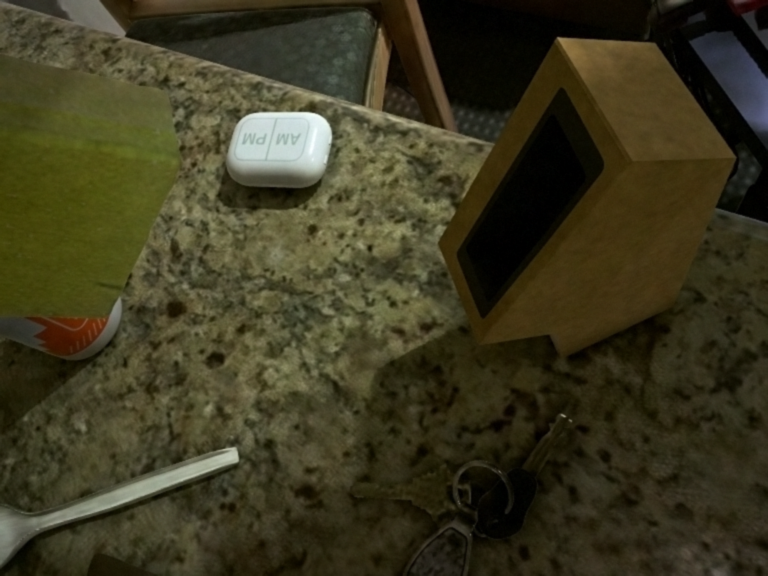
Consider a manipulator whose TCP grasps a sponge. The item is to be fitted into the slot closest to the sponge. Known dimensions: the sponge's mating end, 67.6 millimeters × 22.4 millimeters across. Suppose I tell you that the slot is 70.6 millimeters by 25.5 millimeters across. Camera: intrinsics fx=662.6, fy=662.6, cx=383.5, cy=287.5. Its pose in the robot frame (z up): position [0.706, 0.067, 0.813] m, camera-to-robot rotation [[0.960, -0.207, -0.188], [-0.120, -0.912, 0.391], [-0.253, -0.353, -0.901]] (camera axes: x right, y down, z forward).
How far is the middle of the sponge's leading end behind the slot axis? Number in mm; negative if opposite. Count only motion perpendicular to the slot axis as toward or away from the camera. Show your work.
Leading end at [139, 218], slot at [517, 218]
Gap along the axis ≈ 118.7 mm
Pushed straight in, it lands at [528, 196]
Its miss has a component of 11.8 px toward the viewer
Scale that way ≈ 1.78 px/mm
Offset = 11.8 / 1.78 = 6.6 mm
So: -6.6
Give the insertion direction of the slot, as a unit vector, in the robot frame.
[0.83, 0.13, -0.54]
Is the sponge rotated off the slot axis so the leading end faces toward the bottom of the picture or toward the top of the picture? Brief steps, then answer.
Leading end at [139, 218]
20 mm back along its center line: [52, 209]
If it were straight, that would be at [52, 222]
The difference has a component of 12.9 px toward the top of the picture
At about 4.21 px/mm, that's 12.9 / 4.21 = 3.1 mm
Its rear end leans asin(3.1 / 20) = 9° that way, so its leading end points toward the bottom of the picture
So: Down
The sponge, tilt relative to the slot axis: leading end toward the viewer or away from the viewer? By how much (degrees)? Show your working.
If it were straight, the sponge would be seen about 87° from end-on
It's seen about 74° from end-on
Its rear end leans 87 - 74 = 13° toward the viewer, so its leading end points away from the viewer
So: Away, 13°
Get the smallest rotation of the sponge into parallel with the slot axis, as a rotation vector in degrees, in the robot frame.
[3, -16, 0]
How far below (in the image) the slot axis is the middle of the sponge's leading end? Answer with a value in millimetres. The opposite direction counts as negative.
-6.9
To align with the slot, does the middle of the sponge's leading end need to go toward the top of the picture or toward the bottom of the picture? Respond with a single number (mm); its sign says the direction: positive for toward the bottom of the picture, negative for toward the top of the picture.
6.9
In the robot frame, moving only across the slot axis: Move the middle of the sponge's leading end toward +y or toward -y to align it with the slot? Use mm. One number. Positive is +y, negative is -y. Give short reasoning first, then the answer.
Move toward the bottom of the picture ≈ 6.9 mm, along [-0.17, -0.87, -0.46]
Move away from the viewer ≈ 6.6 mm, along [-0.53, 0.47, -0.70]
y: 6.9 × -0.87 + 6.6 × 0.47 = -2.9 mm
So: -2.9
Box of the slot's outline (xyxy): [464, 112, 588, 305]
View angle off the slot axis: 56°
